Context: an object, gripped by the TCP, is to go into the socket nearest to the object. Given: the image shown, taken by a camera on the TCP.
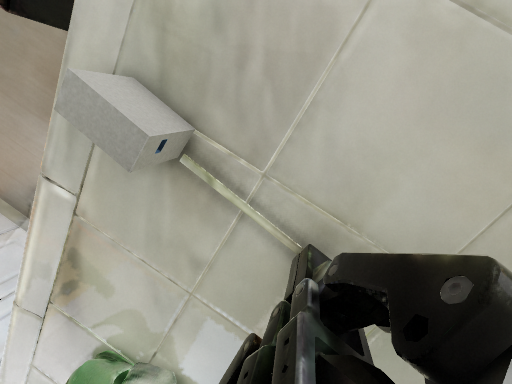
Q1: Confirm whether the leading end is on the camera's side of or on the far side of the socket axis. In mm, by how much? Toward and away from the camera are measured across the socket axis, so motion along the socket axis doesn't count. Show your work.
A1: Leading end at [182, 157], socket at [161, 146]
Gap along the axis ≈ 9.2 mm
Pushed straight in, it lands at [169, 146]
Its miss has a component of 6.2 px away from the camera
Scale that way ≈ 0.73 px/mm
Offset = 6.2 / 0.73 = 8.5 mm
Answer: far side, 8.5 mm
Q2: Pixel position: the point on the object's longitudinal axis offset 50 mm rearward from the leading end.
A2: [252, 213]
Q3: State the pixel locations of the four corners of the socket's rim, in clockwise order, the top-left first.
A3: [162, 140], [167, 139], [160, 152], [154, 153]
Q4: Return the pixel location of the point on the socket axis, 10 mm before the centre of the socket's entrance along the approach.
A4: [175, 158]
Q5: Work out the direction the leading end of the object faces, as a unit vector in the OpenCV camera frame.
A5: [-0.78, -0.62, -0.02]
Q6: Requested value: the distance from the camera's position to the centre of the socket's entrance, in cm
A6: 14.8 cm
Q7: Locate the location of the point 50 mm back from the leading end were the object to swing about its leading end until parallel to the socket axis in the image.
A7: [251, 215]
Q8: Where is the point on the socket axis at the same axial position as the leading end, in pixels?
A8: [174, 157]
